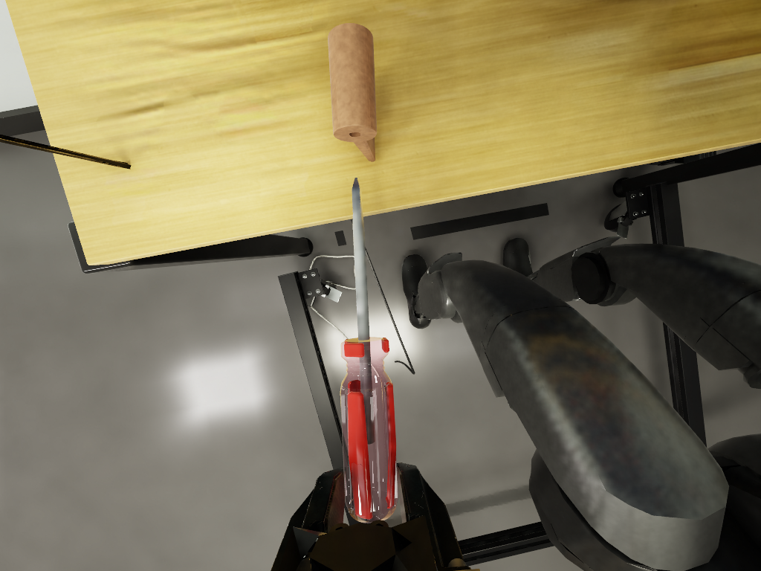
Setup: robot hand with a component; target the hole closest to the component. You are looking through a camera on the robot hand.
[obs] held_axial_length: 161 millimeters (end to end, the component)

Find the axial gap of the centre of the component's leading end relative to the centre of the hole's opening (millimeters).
20.6 mm

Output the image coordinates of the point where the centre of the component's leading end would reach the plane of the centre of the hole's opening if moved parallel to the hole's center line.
(354, 134)

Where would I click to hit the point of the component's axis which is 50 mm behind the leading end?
(360, 277)

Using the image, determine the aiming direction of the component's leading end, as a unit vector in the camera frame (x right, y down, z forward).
[-0.05, -1.00, 0.05]

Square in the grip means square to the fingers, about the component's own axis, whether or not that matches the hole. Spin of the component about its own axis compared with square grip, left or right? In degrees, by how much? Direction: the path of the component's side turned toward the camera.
Unclear from this view: somewhere between 41° left and 5° right. I'd look again from closer, or from another side.

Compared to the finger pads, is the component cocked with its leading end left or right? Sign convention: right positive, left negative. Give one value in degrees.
+1

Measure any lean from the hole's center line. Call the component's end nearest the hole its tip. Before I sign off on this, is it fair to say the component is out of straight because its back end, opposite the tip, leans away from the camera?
No

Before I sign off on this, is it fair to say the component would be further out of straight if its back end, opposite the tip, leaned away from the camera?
No

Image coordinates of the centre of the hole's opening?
(355, 134)

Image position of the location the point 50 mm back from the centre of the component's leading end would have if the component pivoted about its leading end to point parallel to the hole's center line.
(360, 277)

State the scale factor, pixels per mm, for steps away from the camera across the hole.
0.8

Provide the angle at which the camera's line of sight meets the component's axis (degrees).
68°

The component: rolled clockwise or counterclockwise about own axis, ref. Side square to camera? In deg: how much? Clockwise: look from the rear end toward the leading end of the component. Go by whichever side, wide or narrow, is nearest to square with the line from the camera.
Unclear from this view: probably between 4° counterclockwise and 50° counterclockwise. I'd look again from closer, or from another side.

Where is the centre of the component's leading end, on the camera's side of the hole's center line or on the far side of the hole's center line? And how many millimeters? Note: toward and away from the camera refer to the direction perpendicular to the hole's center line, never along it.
Far side, 0.1 mm

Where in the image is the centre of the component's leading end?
(356, 178)

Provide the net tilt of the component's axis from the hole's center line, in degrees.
10°
